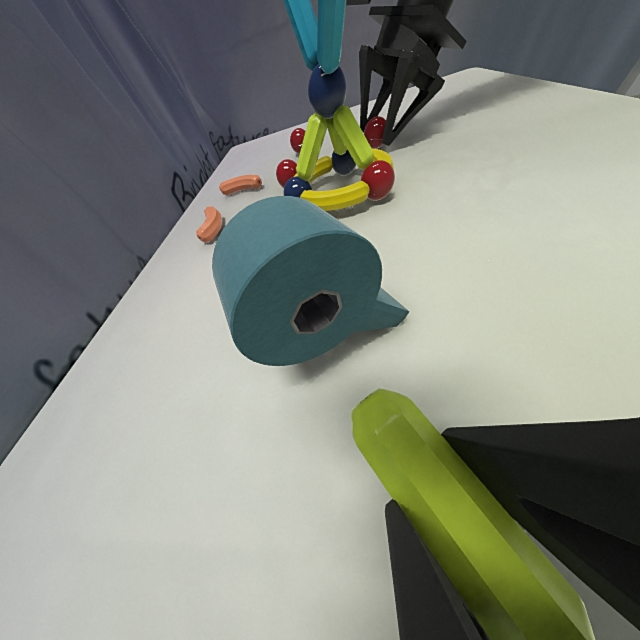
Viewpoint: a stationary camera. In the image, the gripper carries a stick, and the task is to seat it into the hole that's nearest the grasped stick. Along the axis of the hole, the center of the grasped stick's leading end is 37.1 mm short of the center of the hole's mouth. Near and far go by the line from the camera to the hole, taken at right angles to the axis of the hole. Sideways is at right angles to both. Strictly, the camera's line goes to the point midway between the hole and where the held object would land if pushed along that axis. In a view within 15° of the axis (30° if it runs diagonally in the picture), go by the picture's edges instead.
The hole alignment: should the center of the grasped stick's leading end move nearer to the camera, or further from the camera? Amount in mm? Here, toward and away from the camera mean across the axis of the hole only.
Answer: Further, 3.6 mm
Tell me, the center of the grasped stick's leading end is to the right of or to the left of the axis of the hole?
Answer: Left
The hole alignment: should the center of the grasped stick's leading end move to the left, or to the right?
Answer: Right
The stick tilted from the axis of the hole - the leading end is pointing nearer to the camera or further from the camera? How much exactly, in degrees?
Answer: Nearer, 15°
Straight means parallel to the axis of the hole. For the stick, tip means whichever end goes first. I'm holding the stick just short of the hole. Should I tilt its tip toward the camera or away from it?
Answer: Away from the camera.
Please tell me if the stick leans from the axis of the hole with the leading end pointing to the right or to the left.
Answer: Left
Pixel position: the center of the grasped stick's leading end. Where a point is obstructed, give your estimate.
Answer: [364, 399]
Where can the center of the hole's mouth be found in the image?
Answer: [317, 314]
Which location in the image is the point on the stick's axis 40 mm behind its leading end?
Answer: [493, 566]
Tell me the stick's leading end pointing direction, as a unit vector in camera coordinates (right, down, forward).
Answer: [-0.58, -0.73, 0.36]
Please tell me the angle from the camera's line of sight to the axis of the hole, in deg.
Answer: 52°
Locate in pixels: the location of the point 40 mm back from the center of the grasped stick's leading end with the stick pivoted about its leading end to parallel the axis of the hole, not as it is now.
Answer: [515, 616]
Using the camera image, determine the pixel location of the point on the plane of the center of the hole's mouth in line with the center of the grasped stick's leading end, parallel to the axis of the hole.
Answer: [306, 314]
